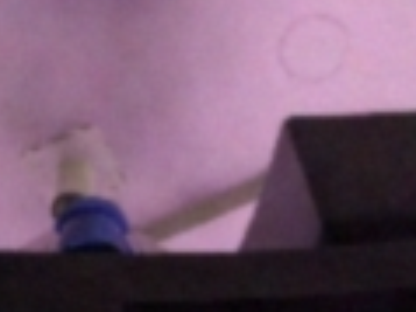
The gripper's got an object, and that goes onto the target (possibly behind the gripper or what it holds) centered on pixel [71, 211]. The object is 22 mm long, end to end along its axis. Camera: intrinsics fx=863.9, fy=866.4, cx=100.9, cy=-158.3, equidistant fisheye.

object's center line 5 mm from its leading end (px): (91, 240)
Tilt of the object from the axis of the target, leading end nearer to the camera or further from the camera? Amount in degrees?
0 deg
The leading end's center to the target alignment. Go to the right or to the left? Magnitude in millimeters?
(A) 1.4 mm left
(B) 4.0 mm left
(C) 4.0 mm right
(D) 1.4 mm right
B
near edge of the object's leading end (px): (92, 195)
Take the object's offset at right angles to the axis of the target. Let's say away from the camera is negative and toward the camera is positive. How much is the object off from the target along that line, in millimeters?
-1.6 mm
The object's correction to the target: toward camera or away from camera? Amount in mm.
Toward camera, 1.6 mm.
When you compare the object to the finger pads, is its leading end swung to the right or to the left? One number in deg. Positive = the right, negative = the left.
0
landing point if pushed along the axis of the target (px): (91, 218)
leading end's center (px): (91, 226)
